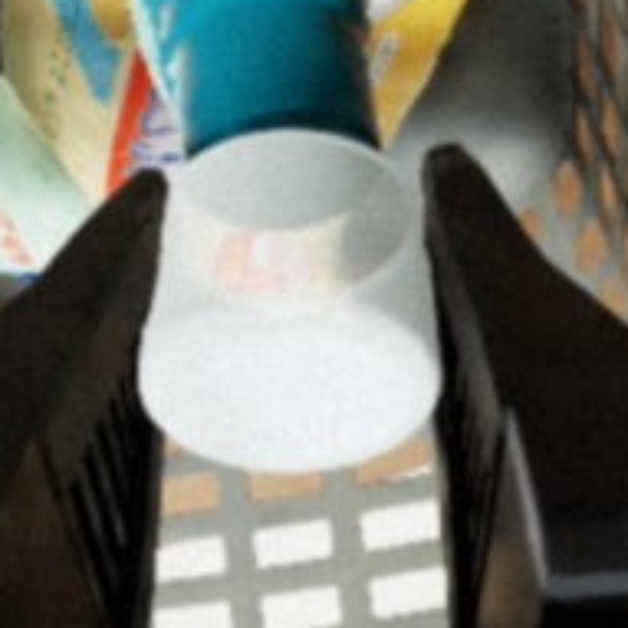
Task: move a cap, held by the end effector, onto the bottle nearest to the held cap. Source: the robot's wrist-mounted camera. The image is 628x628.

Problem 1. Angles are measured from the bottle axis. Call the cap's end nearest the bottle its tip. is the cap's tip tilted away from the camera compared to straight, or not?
yes
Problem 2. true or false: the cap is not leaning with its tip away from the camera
false
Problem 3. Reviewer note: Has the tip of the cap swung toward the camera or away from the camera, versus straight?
The tip has swung 7° away from the camera.
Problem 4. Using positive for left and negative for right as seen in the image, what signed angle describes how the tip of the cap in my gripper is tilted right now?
-5°
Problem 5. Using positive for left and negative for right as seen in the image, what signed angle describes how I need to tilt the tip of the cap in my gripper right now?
5°
